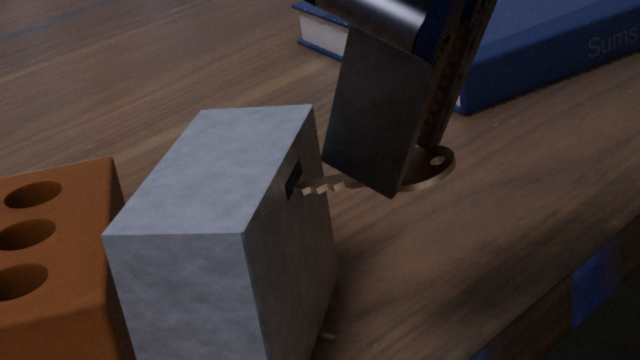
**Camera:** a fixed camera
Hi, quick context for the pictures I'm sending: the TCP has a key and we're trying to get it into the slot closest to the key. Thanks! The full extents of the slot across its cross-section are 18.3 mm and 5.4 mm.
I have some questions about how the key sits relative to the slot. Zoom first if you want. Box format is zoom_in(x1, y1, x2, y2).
zoom_in(250, 40, 540, 330)
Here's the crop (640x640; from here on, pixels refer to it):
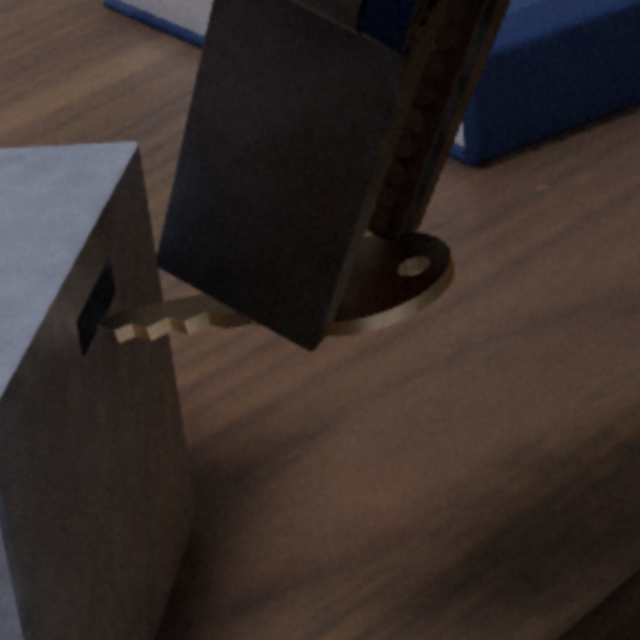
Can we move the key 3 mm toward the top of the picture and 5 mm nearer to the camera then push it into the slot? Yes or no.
No. That move goes the wrong way. Tilt the key's back end 8° toward the bottom of the picture and 5° further from the camera, pivoting on its leading end. Move the key 3 mm toward the top of the picture and 5 mm further from the camera. Then slide it straight in.
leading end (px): (99, 330)
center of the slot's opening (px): (96, 306)
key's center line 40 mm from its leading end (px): (407, 275)
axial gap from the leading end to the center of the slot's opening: 2 mm
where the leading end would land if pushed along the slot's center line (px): (87, 330)
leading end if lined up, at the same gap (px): (108, 306)
